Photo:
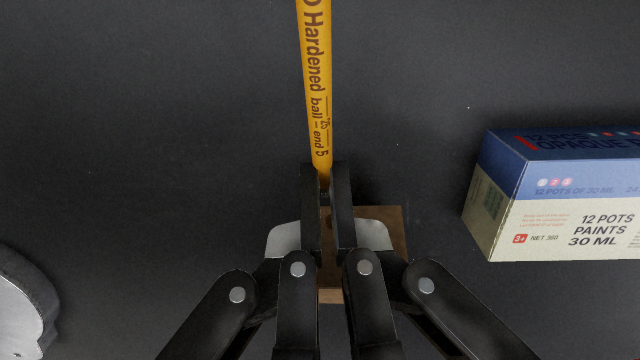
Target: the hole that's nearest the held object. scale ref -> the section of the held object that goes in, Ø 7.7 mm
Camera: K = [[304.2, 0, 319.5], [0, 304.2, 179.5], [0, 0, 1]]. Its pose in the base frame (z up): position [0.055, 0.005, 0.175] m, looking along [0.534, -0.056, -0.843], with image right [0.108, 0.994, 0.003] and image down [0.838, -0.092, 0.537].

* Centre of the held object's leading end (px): (324, 194)
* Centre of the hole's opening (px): (333, 221)
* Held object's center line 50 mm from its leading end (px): (319, 116)
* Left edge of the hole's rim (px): (324, 222)
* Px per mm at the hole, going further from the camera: 1.7
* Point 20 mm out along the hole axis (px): (330, 204)
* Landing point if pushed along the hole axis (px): (329, 224)
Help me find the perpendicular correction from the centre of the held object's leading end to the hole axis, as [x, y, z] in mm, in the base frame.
[-0.7, 2.2, -1.6]
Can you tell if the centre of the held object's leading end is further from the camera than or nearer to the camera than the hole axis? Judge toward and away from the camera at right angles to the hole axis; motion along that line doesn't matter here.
Nearer
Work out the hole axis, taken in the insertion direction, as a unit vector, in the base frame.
[0.91, 0.00, -0.42]
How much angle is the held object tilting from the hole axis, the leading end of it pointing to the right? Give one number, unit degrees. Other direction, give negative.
-3
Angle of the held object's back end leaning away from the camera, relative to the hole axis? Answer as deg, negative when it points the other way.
-1
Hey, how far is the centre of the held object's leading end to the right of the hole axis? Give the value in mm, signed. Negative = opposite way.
-2.3
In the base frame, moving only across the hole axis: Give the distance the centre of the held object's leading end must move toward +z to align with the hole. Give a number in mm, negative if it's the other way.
-1.6
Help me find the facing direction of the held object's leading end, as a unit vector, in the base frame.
[0.90, -0.05, -0.42]
